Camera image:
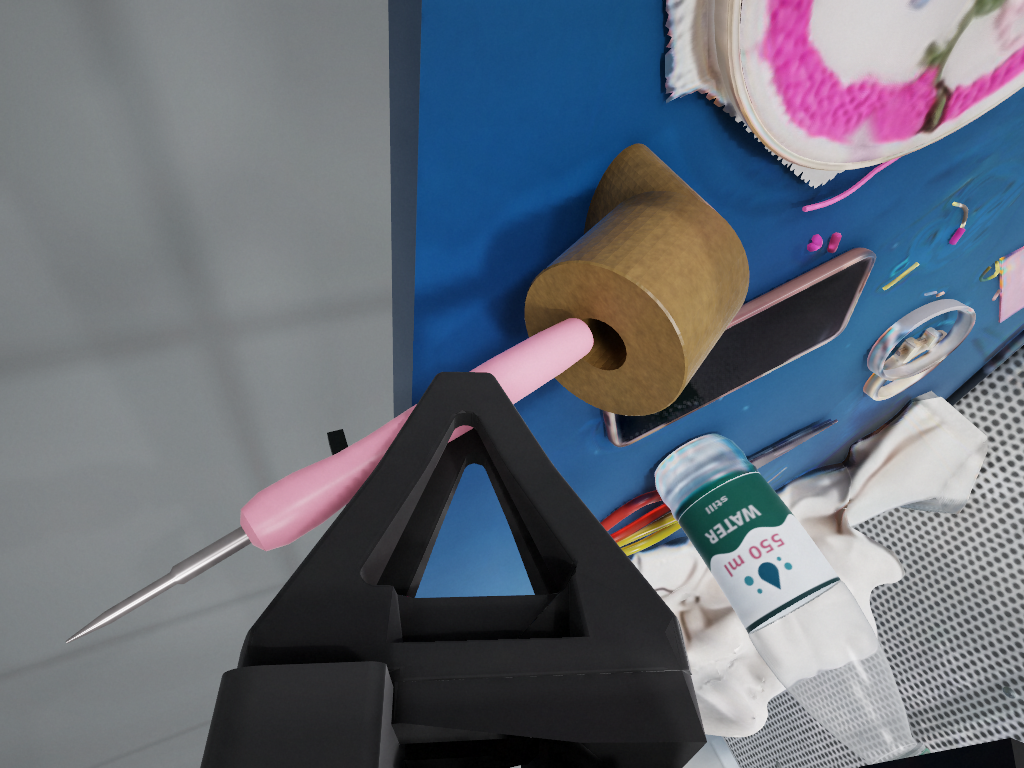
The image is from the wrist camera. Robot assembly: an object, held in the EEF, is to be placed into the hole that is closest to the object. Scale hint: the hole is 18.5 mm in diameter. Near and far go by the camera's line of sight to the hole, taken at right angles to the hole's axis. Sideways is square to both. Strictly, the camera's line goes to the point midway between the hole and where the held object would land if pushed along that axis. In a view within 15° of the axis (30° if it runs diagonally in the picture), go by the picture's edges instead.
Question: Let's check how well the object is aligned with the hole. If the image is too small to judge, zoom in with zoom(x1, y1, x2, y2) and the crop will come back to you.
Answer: zoom(490, 220, 700, 430)
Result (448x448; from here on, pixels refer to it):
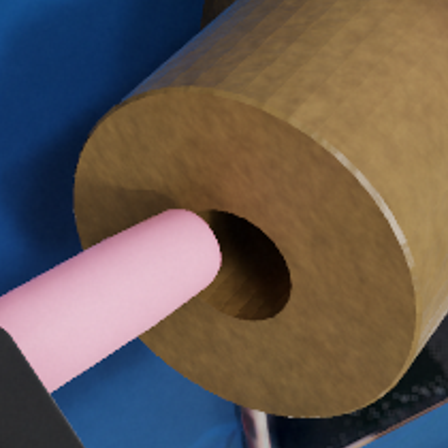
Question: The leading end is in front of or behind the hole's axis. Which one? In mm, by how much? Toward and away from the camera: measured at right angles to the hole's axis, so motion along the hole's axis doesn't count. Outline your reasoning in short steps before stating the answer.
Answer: Leading end at [192, 244], hole at [231, 266]
Gap along the axis ≈ 3.2 mm
Pushed straight in, it lands at [204, 231]
Its miss has a component of 7.9 px toward the viewer
Scale that way ≈ 4.9 px/mm
Offset = 7.9 / 4.9 = 1.6 mm
So: In front, 1.6 mm
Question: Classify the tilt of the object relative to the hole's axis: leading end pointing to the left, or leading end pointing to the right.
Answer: Right
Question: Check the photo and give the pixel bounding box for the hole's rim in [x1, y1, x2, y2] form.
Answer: [174, 209, 291, 320]
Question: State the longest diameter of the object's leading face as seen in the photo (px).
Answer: 86 px
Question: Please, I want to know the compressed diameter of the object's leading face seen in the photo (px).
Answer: 51 px
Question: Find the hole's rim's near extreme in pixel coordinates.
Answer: [264, 232]
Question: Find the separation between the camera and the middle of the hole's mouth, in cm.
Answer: 17.2 cm
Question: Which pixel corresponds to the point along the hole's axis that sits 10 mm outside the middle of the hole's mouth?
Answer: [194, 307]
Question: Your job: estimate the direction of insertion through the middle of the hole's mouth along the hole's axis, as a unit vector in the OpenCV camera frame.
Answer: [0.59, -0.59, 0.55]
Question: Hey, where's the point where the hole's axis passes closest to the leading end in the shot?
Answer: [219, 279]
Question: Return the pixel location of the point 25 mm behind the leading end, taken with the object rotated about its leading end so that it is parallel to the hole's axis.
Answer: [89, 352]
